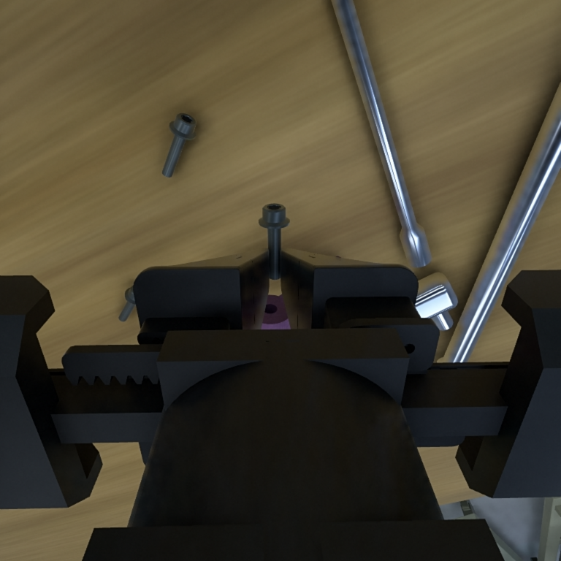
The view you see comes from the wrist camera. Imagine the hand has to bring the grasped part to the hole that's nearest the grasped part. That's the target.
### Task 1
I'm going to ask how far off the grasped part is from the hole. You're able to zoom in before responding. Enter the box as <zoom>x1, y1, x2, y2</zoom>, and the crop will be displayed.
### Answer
<zoom>190, 210, 340, 360</zoom>
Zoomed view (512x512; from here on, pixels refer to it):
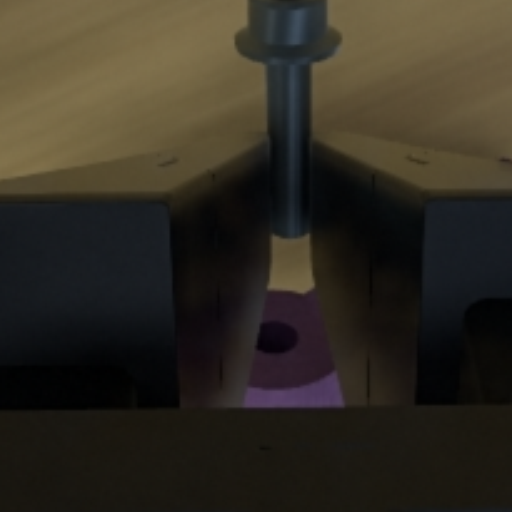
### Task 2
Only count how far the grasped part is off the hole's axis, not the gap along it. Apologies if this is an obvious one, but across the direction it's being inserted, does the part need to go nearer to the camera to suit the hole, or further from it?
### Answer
further
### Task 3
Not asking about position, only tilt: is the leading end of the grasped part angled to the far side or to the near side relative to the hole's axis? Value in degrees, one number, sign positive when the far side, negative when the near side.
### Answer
-6
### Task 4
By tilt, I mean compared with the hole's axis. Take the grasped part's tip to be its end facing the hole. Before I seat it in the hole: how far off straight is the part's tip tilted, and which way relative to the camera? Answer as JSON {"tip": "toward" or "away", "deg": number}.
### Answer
{"tip": "toward", "deg": 6}
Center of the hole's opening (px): (273,337)
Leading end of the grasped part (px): (290,228)
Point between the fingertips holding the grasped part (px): (295,158)
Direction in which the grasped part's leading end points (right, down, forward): [0.01, 0.86, 0.51]
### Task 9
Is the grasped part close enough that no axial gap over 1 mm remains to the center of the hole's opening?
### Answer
No
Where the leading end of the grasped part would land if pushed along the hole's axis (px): (286,369)
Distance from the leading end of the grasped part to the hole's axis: 0.72 cm
